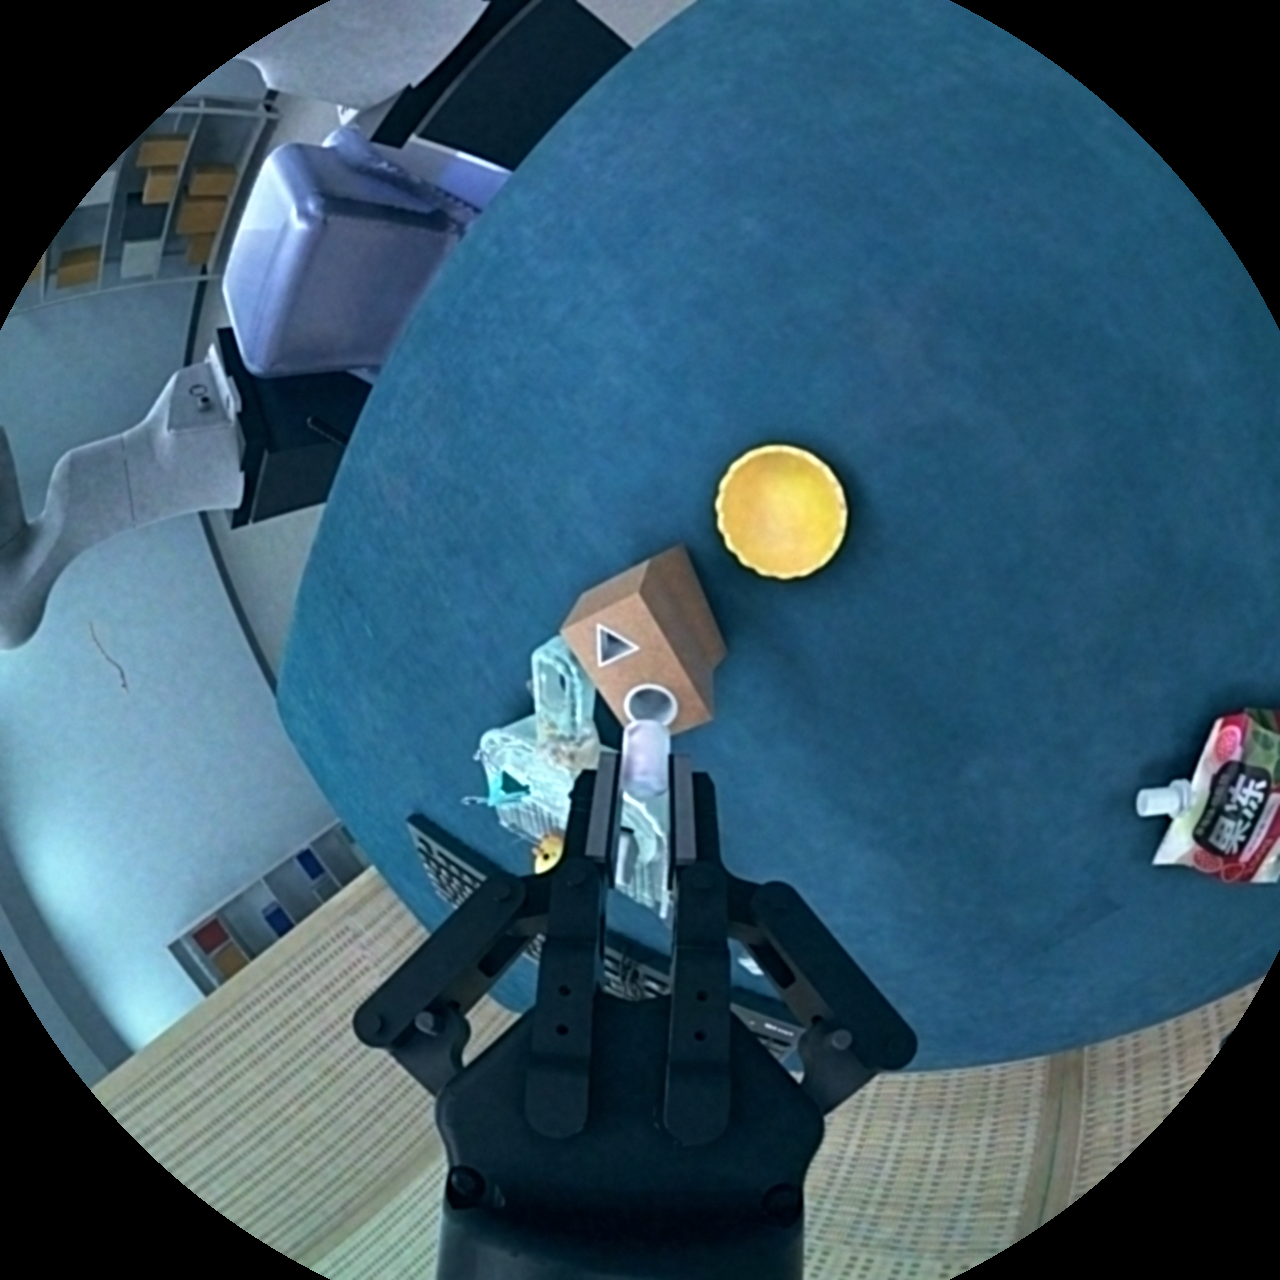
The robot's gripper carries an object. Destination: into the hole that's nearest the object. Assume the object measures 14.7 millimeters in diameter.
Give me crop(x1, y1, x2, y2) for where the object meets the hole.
crop(550, 640, 730, 820)
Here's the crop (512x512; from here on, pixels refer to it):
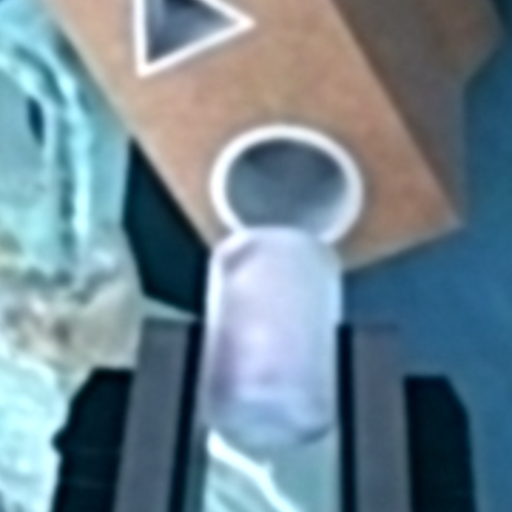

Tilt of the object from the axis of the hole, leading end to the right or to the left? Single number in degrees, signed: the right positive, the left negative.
-7

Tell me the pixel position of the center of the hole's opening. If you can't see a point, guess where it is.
x=286, y=191

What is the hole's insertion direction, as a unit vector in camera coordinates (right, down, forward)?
[0.12, -0.44, 0.89]

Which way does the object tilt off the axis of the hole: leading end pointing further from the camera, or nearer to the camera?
nearer

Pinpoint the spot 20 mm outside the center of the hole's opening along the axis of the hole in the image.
x=268, y=291

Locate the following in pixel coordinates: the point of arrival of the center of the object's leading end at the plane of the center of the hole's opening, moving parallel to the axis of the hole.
x=287, y=190

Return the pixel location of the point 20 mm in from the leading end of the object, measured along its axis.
x=269, y=415

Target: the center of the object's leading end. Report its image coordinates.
x=276, y=256

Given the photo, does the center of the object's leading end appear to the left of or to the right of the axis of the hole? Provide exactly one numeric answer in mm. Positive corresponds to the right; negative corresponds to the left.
0

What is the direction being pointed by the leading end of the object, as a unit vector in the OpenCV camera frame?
[0.04, -0.75, 0.66]

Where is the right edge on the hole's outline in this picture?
x=349, y=201

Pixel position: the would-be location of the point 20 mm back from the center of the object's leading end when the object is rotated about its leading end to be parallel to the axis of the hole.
x=255, y=370
